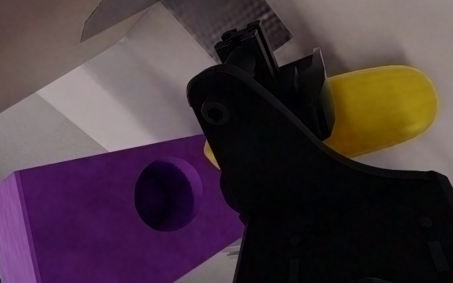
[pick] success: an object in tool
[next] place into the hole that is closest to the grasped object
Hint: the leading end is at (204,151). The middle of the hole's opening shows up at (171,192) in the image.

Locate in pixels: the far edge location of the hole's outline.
(201,180)

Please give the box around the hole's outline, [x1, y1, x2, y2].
[134, 156, 202, 231]

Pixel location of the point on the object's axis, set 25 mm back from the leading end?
(259,137)

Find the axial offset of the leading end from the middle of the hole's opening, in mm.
31.3

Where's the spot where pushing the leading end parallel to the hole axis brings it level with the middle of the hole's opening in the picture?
(165,167)

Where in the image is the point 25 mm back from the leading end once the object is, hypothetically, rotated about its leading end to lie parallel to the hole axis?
(244,136)

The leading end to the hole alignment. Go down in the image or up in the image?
down

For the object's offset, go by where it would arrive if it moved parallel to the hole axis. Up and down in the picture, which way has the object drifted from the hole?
Up

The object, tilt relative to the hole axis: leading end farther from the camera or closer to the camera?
closer

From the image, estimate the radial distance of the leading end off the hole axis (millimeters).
12.3
